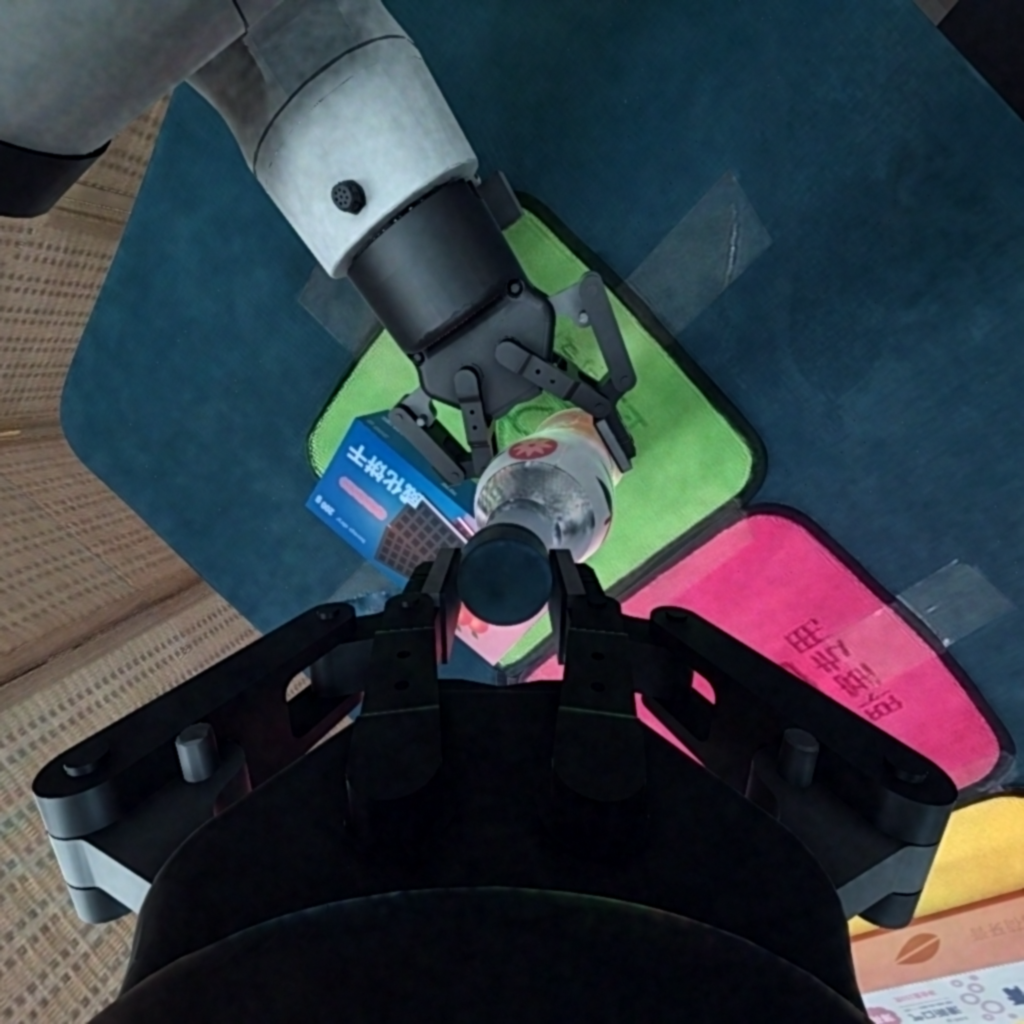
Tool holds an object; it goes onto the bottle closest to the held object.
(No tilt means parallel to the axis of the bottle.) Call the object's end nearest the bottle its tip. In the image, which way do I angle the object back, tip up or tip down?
Tip up

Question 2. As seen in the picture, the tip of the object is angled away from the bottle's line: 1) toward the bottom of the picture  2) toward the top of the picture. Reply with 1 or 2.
1

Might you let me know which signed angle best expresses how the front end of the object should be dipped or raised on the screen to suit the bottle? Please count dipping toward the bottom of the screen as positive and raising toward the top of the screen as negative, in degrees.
-3°

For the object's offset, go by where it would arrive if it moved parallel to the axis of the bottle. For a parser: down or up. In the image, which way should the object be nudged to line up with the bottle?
up

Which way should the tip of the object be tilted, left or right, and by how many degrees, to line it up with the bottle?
Right, 16 degrees

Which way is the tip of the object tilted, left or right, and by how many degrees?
Left, 16 degrees
